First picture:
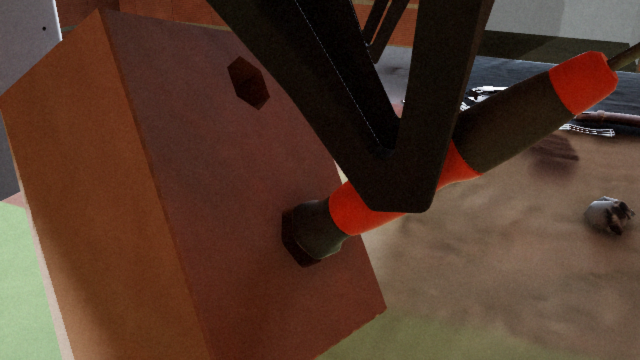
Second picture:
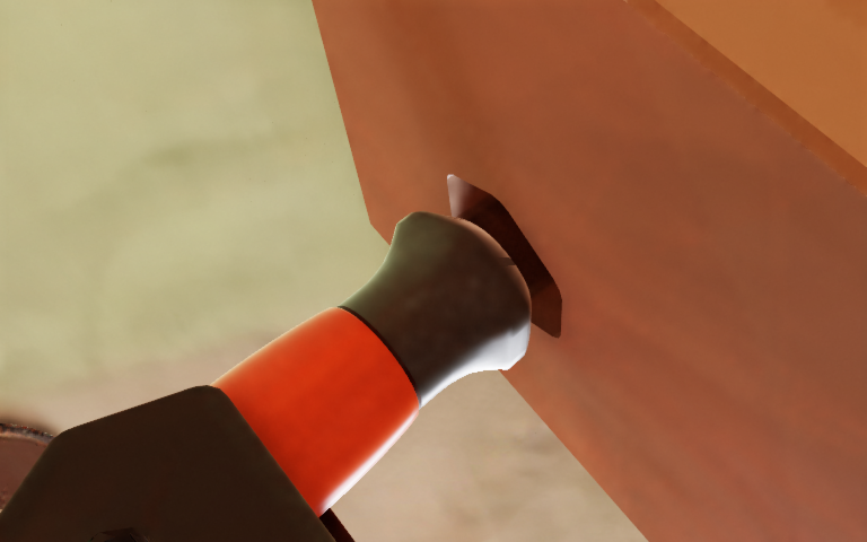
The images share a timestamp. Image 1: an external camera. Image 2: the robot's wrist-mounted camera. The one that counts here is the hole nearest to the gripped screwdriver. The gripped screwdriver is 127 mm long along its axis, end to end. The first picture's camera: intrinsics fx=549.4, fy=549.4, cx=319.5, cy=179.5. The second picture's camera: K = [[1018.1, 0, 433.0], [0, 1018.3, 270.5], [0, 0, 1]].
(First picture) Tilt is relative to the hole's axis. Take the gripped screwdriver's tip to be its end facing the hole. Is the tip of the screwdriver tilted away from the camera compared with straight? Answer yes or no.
yes
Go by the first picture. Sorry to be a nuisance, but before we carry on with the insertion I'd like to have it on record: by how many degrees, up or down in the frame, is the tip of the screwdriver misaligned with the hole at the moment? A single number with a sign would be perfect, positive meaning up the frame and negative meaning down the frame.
-7°
